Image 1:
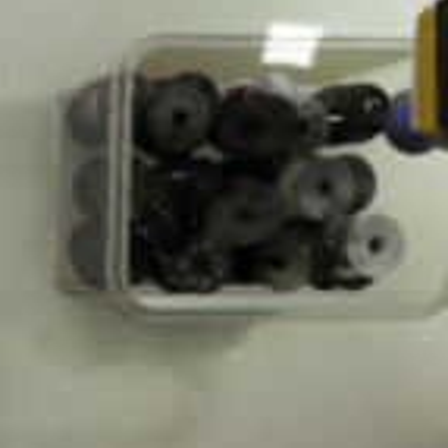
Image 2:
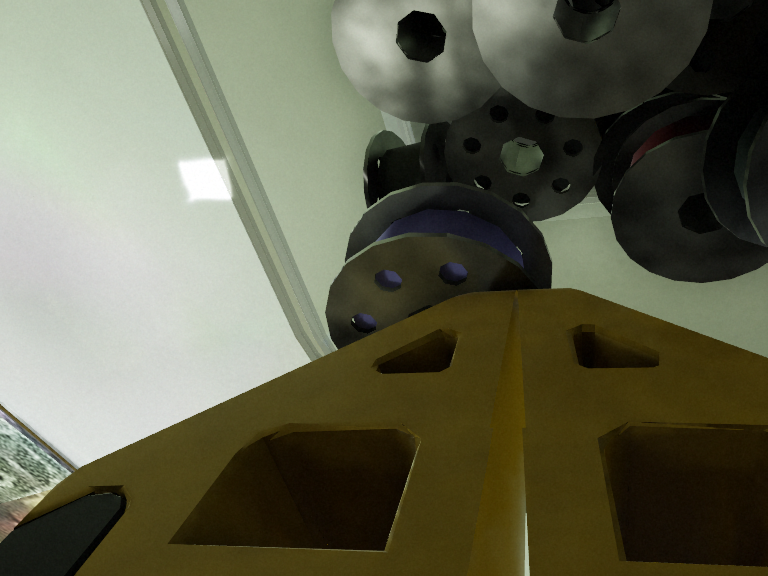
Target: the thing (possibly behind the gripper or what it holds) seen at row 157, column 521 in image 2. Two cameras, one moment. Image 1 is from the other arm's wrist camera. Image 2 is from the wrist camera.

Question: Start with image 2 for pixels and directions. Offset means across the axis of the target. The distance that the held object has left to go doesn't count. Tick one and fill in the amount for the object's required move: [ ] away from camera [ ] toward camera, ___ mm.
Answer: Away from camera, 2 mm

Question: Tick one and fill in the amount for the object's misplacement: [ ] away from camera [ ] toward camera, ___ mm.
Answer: Toward camera, 2 mm
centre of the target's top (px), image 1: (302, 126)
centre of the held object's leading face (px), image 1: (415, 121)
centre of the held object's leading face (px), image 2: (446, 271)
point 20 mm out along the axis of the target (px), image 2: (501, 244)
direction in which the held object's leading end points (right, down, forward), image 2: [0.18, -0.63, 0.76]
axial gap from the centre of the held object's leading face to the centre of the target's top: 3.0 cm
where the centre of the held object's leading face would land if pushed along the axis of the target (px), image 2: (489, 134)
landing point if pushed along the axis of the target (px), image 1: (311, 138)
